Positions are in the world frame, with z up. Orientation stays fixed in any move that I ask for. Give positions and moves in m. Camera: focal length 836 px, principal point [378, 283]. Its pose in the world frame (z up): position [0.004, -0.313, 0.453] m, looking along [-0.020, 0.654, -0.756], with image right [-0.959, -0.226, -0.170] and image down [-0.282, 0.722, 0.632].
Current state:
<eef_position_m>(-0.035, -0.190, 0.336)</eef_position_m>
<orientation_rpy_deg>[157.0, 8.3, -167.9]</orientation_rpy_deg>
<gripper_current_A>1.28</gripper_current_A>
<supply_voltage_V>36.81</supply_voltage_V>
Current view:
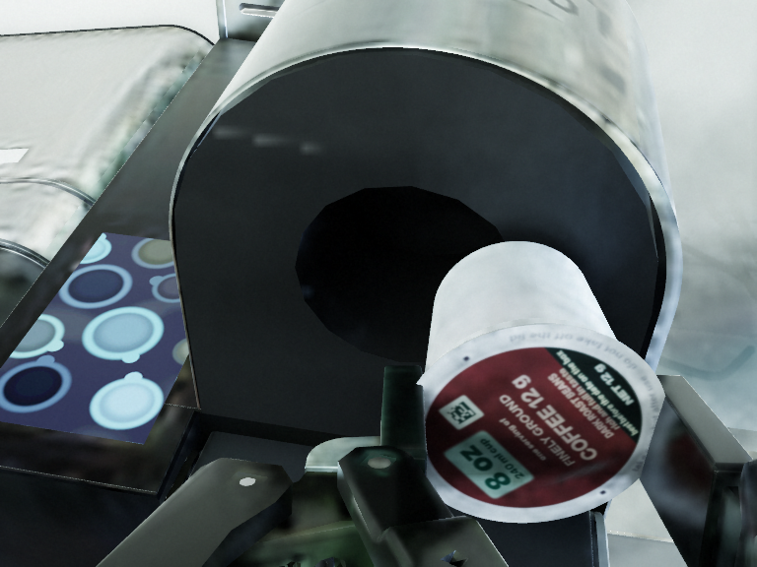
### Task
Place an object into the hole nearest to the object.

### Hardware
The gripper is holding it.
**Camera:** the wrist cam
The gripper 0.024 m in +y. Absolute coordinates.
(-0.035, -0.166, 0.336)
